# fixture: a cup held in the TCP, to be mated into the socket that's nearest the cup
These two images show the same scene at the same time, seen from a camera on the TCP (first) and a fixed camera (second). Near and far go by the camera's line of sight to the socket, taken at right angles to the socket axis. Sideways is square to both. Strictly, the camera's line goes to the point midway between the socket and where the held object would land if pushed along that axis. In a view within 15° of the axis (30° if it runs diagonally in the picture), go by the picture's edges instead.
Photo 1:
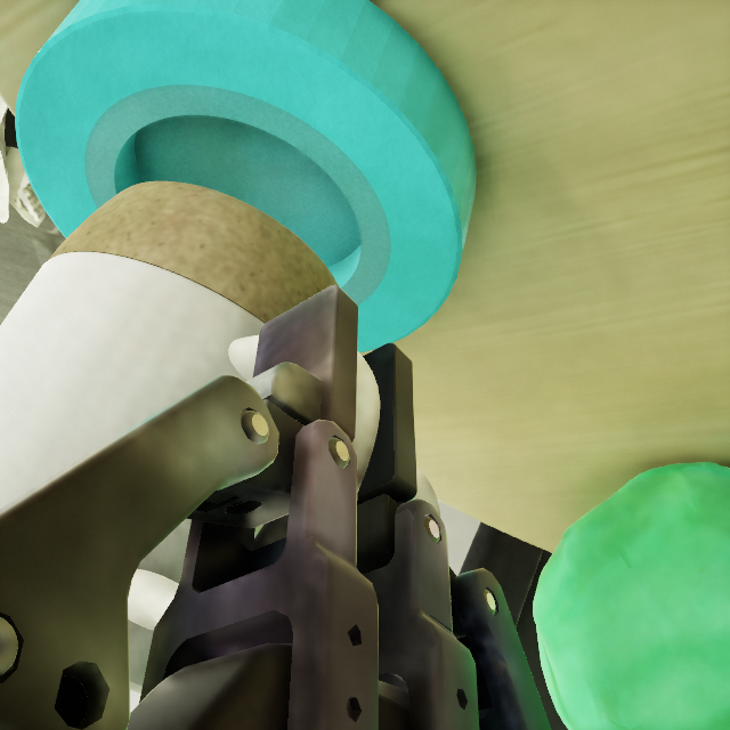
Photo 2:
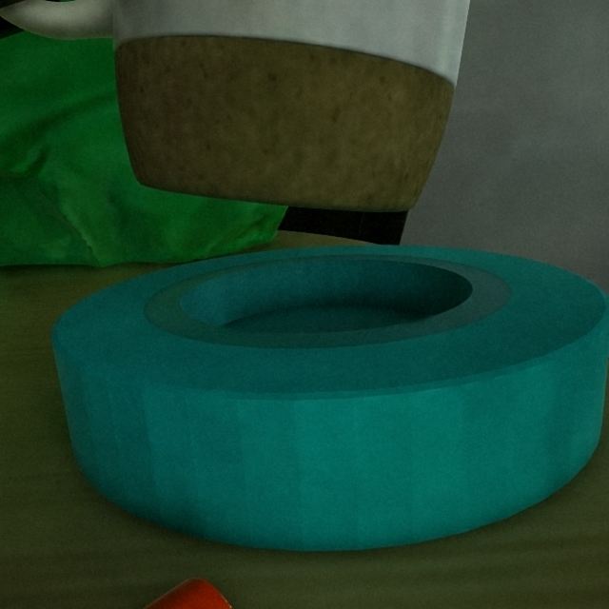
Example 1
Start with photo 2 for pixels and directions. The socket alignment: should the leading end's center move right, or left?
right
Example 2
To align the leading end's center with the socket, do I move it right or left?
right
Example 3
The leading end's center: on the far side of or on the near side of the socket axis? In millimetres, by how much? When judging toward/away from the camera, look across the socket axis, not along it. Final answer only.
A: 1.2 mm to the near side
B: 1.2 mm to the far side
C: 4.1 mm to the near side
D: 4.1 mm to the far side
C
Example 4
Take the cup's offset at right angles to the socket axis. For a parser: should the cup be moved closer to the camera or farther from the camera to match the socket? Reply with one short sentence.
It should be moved farther from the camera.
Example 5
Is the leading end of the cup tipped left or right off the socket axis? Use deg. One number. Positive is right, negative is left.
-9
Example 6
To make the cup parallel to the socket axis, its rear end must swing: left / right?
left
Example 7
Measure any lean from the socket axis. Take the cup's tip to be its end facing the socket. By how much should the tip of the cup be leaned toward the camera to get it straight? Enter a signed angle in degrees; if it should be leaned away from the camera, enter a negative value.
-2°
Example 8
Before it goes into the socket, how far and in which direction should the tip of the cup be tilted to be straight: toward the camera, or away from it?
2° away from the camera
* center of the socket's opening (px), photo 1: [237, 222]
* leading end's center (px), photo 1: [230, 268]
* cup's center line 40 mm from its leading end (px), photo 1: [169, 380]
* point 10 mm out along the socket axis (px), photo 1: [227, 244]
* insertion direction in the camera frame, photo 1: [0.23, -0.80, 0.55]
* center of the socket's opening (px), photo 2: [324, 287]
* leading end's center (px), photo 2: [277, 197]
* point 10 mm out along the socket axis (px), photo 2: [322, 254]
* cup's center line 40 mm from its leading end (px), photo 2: [290, 40]
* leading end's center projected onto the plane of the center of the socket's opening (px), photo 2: [284, 293]
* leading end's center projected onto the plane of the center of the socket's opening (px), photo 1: [258, 205]
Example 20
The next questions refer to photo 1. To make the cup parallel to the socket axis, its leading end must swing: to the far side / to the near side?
far side
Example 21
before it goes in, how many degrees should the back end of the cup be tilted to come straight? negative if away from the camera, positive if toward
+8°
